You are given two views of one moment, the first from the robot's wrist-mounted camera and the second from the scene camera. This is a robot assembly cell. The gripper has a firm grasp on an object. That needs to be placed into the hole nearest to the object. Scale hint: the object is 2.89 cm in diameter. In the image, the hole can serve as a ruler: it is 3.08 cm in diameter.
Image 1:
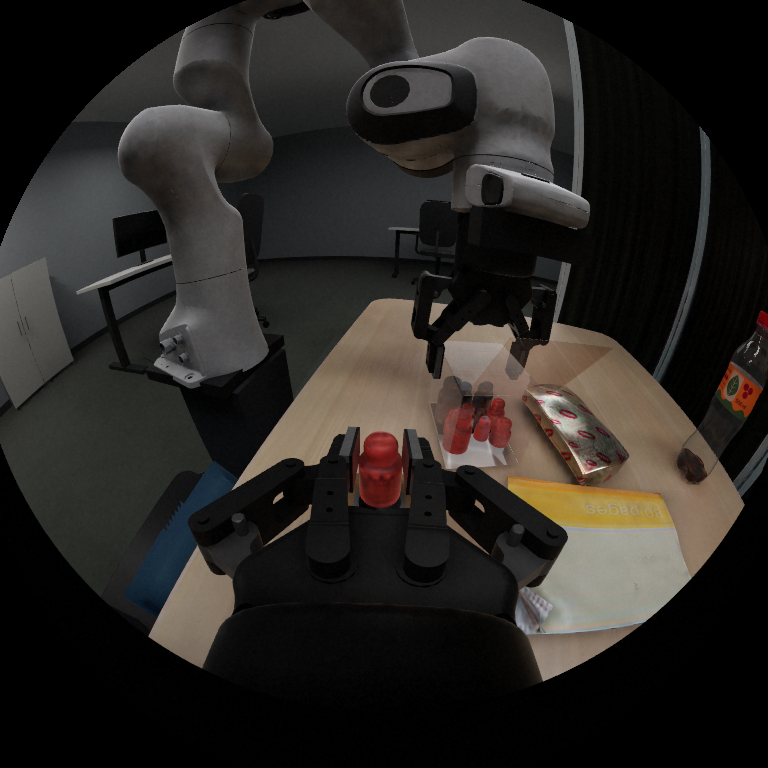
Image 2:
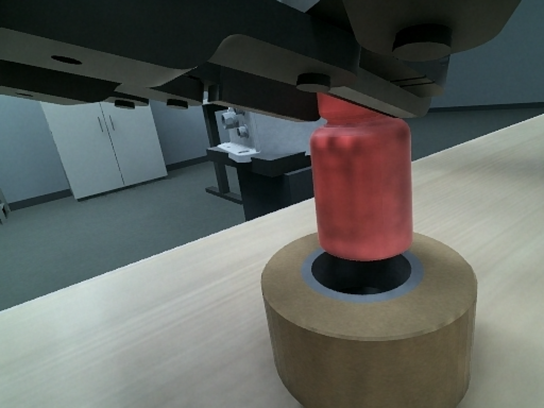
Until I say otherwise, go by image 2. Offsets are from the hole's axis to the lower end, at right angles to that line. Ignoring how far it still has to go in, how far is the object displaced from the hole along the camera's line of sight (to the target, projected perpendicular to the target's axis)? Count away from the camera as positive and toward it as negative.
+3.0 mm
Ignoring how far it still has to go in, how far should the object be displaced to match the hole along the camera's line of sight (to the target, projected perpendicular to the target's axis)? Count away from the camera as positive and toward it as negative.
-3.0 mm
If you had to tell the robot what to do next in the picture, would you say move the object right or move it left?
I'd say move it left.
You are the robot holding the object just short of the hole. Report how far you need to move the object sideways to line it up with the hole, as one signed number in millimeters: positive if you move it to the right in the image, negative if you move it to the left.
-1.9 mm
